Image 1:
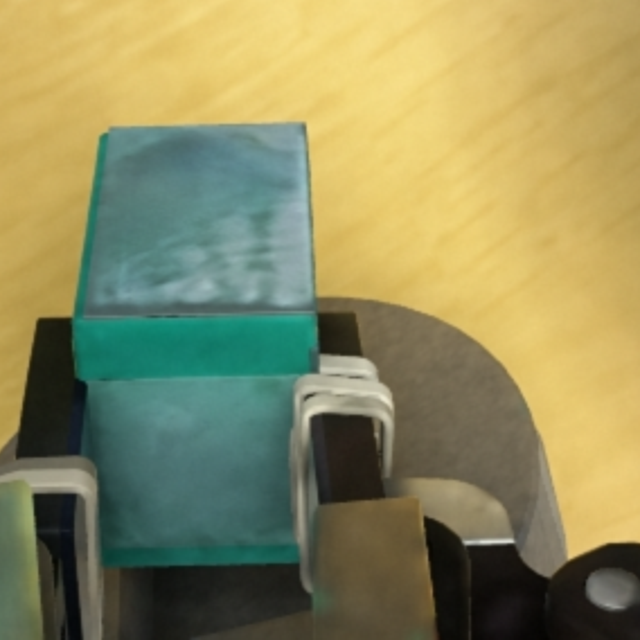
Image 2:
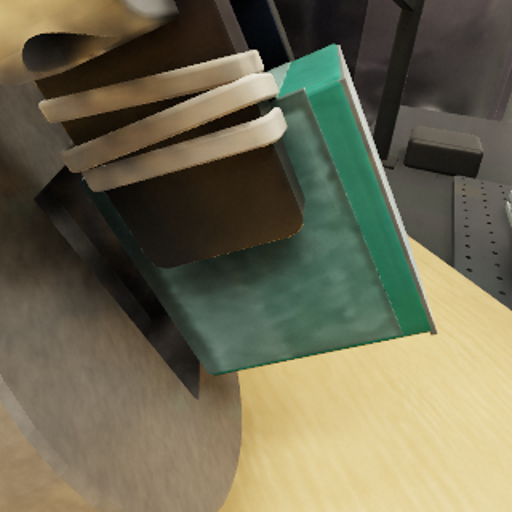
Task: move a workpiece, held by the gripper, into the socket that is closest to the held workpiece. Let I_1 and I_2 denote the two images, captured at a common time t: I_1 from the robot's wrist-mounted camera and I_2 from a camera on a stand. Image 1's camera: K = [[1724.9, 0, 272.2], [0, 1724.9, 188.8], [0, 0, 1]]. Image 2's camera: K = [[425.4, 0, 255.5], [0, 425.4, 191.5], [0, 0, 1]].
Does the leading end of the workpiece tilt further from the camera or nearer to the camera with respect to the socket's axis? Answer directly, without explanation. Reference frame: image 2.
further

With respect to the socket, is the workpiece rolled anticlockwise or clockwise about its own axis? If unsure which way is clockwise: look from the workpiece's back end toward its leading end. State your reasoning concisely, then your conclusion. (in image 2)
Across its leading end, its midline runs from (120, 146) to (227, 323)
Matched to the socket, that would run from (118, 148) to (228, 320)
So it's rolled about 2° clockwise
So: clockwise

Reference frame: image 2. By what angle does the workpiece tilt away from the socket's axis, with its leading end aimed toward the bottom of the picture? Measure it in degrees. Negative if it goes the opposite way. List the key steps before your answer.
Leading end at (178, 243)
30 mm back along its center line: (340, 191)
If it were straight, that would be at (330, 167)
The difference has a component of 24.2 px toward the bottom of the picture
At about 6.06 px/mm, that's 24.2 / 6.06 = 4.0 mm
Its back end leans asin(4.0 / 30) = 8° that way, so its leading end points toward the top of the picture
So: -8

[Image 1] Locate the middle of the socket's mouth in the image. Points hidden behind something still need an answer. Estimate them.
(230, 499)

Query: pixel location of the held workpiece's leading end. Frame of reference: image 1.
(213, 456)

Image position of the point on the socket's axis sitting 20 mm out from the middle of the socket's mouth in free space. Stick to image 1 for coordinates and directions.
(182, 388)

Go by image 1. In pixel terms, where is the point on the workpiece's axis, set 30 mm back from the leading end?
(202, 263)

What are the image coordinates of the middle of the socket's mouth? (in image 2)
(141, 261)

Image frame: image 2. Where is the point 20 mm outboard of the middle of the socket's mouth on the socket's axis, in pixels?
(239, 211)

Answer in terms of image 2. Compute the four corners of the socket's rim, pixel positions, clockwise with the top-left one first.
(90, 136), (200, 295), (199, 403), (33, 199)

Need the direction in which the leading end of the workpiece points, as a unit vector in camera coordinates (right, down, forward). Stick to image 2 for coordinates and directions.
[-0.90, 0.31, 0.31]

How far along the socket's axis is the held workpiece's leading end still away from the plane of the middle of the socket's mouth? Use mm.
7.7 mm

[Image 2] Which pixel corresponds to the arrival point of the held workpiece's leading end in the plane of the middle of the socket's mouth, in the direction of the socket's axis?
(141, 262)

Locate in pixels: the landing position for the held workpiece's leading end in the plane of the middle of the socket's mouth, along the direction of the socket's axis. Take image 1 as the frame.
(231, 498)
